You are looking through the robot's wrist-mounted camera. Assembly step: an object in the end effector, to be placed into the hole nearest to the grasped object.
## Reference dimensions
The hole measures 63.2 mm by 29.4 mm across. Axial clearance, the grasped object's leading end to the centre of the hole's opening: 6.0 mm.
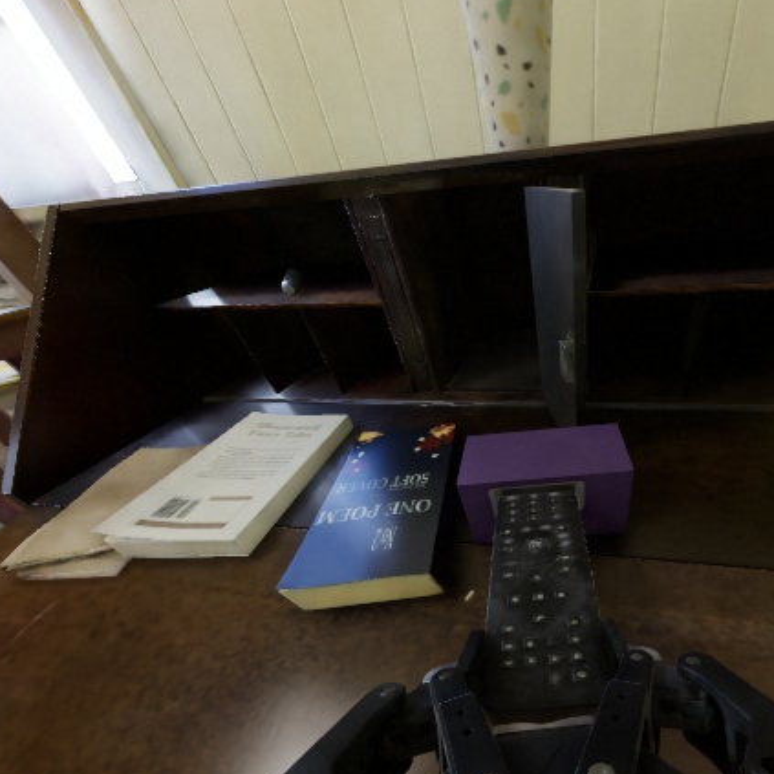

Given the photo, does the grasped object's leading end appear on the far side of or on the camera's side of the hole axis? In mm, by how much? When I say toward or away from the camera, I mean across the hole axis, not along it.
camera's side, 2.5 mm

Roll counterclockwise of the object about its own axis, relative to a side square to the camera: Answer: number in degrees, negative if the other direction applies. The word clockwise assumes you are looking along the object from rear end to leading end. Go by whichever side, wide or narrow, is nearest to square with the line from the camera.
2.3

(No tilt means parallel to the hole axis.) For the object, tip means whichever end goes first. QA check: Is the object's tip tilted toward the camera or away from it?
The tip is tilted 3.9° away from the camera.

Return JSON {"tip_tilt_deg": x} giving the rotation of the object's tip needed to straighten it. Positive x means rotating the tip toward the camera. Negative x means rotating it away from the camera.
{"tip_tilt_deg": 3.9}
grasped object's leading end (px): (537, 503)
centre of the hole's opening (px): (537, 500)
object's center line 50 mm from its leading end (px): (540, 558)
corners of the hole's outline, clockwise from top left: (493, 490), (578, 483), (579, 509), (499, 516)
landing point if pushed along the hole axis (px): (537, 498)
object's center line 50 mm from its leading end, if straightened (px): (540, 561)
